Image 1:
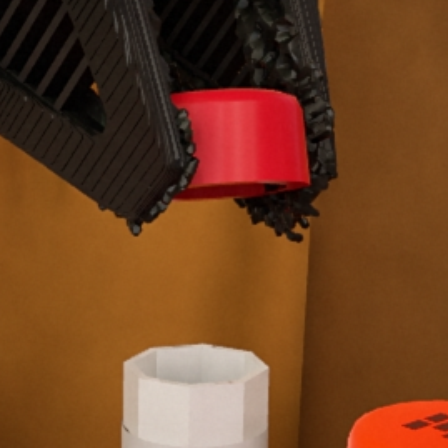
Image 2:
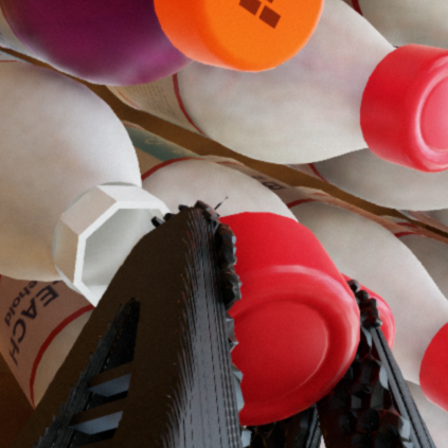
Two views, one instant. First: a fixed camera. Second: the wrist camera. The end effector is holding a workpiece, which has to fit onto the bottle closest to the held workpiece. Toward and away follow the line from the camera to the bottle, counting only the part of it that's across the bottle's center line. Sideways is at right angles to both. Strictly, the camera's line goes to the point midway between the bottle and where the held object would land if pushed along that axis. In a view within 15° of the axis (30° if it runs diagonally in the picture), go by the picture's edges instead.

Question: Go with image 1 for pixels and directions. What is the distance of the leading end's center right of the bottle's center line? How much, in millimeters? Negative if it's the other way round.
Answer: 3

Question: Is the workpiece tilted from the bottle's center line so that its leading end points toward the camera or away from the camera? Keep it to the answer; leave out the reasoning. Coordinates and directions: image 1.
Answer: Toward

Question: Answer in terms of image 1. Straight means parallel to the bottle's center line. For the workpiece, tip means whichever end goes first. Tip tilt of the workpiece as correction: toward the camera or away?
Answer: As correction, the tip should be tilted 18° away from the camera.

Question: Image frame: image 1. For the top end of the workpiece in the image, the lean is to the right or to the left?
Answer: left

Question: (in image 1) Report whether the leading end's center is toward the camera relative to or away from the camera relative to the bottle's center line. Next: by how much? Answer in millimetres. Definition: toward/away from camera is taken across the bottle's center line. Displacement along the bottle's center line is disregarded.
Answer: Toward, 6 mm
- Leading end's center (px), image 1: (219, 191)
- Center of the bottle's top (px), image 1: (196, 364)
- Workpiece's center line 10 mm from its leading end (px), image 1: (214, 130)
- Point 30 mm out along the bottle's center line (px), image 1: (200, 190)
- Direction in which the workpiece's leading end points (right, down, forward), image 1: [0.08, 1.00, -0.05]
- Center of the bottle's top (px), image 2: (132, 258)
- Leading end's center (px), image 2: (240, 294)
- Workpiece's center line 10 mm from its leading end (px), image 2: (259, 335)
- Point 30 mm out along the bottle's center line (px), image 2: (211, 324)
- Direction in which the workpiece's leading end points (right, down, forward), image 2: [-0.24, -0.49, 0.84]
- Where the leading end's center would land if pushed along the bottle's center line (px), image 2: (153, 231)
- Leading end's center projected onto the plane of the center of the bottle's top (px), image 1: (215, 375)
